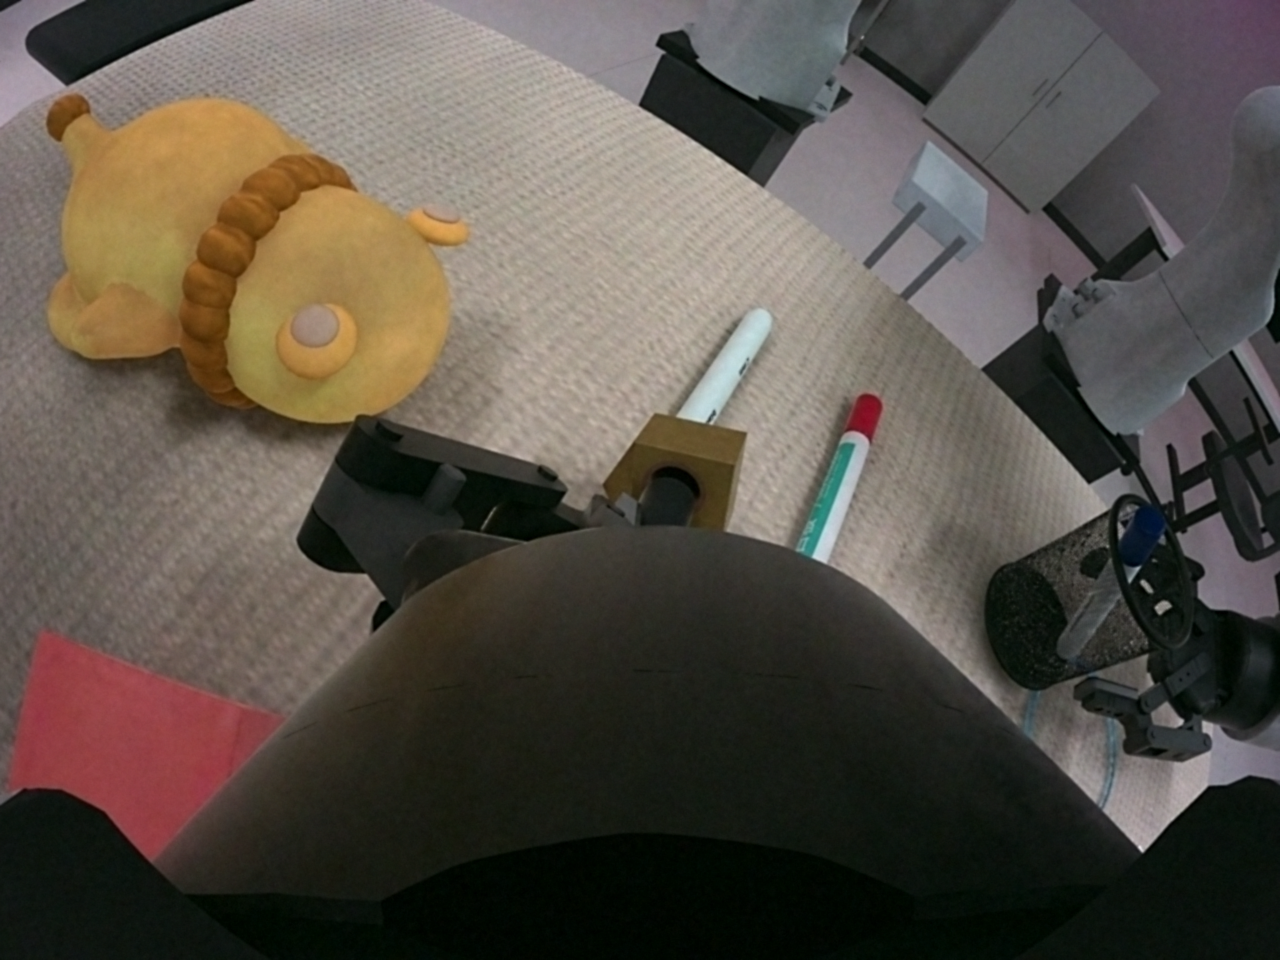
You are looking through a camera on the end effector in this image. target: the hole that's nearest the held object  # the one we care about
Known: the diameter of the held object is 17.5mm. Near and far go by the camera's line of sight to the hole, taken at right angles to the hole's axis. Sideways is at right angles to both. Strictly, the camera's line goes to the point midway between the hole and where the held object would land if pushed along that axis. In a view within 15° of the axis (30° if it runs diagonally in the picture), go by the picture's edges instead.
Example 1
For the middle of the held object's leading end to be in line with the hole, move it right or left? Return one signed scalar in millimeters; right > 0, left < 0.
-0.1
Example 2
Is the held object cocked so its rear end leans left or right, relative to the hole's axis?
Right
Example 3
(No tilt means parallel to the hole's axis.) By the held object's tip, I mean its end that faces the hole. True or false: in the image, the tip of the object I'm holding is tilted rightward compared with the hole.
False
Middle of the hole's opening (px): [673, 490]
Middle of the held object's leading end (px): [669, 499]
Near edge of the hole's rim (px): [684, 469]
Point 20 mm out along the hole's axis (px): [656, 523]
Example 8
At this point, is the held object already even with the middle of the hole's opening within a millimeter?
No
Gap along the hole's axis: 5.0 mm
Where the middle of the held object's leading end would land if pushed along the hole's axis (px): [673, 491]
